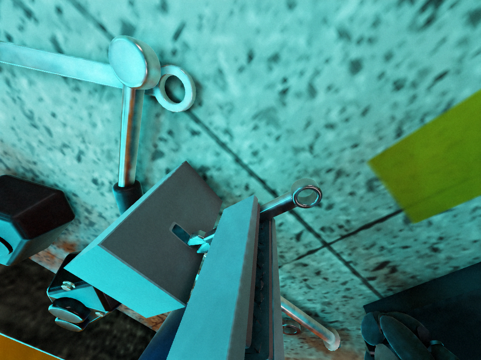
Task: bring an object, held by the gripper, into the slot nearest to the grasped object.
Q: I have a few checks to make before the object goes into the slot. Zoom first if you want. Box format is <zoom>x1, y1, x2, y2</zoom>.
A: <zoom>140, 190, 240, 290</zoom>
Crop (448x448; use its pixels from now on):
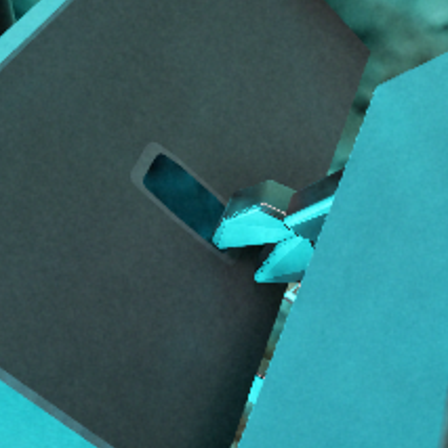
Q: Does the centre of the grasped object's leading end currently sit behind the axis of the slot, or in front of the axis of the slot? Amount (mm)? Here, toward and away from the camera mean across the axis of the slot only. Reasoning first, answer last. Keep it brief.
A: Leading end at [239, 250], slot at [193, 203]
Gap along the axis ≈ 1.2 mm
Pushed straight in, it lands at [233, 253]
Its miss has a component of 18.5 px away from the viewer
Scale that way ≈ 5.65 px/mm
Offset = 18.5 / 5.65 = 3.3 mm
So: behind, 3.3 mm
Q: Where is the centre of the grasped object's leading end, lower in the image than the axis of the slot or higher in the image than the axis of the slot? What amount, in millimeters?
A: lower, 8.5 mm
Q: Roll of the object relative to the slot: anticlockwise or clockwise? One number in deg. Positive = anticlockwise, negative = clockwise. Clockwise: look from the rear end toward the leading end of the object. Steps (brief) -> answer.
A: Across its leading end, its midline runs from [210, 225] to [267, 274]
Matched to the slot, that would run from [211, 225] to [267, 274]
So it's rolled about 1° anticlockwise
So: 1
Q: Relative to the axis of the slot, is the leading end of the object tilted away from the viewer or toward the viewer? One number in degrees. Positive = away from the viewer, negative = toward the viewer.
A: 0
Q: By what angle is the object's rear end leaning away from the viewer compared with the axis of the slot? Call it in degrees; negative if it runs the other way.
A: 0
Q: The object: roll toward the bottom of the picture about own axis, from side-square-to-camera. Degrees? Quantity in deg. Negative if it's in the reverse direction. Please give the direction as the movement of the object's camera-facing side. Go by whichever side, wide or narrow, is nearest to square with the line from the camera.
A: 36
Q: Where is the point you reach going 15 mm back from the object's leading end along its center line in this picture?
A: [319, 212]
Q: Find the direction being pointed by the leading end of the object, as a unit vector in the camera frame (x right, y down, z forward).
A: [-0.80, 0.47, 0.37]
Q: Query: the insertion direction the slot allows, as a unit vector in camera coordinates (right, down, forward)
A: [-0.80, 0.47, 0.37]
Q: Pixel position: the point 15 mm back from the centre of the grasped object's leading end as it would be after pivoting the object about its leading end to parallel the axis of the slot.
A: [319, 212]
